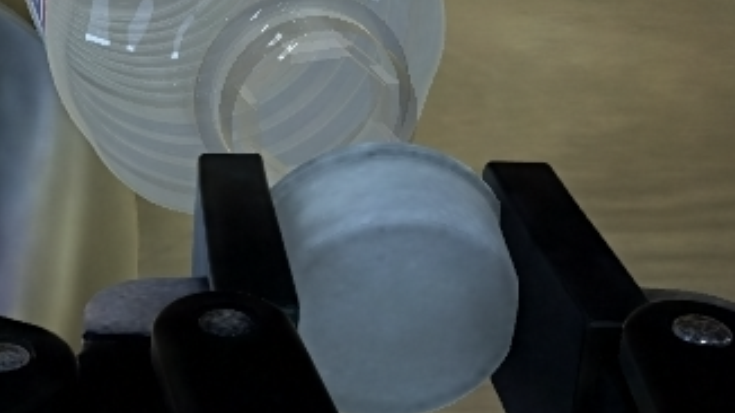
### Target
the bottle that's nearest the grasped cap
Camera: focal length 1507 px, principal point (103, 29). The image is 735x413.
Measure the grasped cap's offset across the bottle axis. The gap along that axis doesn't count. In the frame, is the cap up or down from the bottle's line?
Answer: It's down from the line in the frame.
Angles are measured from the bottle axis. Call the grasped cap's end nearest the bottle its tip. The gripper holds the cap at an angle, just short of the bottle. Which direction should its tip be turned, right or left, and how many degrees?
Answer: Left, 7 degrees
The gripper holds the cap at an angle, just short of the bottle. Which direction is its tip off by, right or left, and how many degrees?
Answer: Right, 7 degrees
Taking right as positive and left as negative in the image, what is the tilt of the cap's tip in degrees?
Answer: 7°
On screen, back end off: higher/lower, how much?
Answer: Lower, 13°
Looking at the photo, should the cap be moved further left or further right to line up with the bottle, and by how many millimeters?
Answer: Further right, 5 mm
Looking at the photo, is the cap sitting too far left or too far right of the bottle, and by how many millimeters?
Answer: Too far left, 5 mm
